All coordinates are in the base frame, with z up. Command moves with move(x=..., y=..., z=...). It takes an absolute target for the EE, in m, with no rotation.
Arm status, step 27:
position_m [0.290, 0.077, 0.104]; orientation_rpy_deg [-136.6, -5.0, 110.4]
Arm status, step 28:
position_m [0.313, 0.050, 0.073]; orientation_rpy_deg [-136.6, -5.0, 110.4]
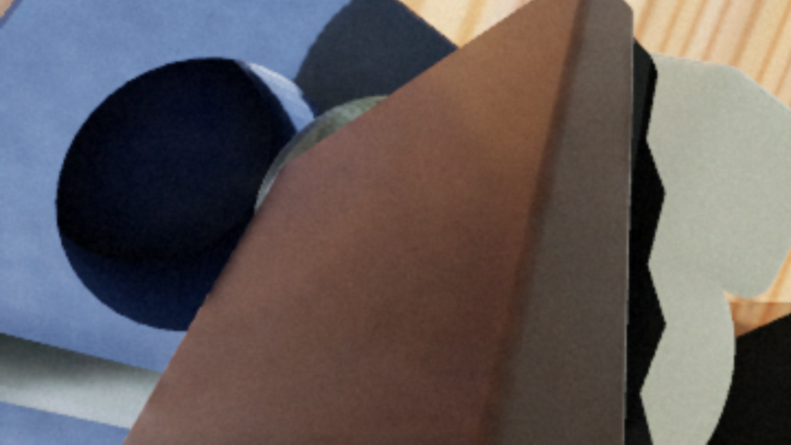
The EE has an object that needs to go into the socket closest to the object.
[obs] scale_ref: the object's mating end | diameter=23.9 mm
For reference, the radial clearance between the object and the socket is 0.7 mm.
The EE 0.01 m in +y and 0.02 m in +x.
move(x=0.333, y=0.060, z=0.073)

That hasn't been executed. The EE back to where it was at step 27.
move(x=0.290, y=0.077, z=0.104)
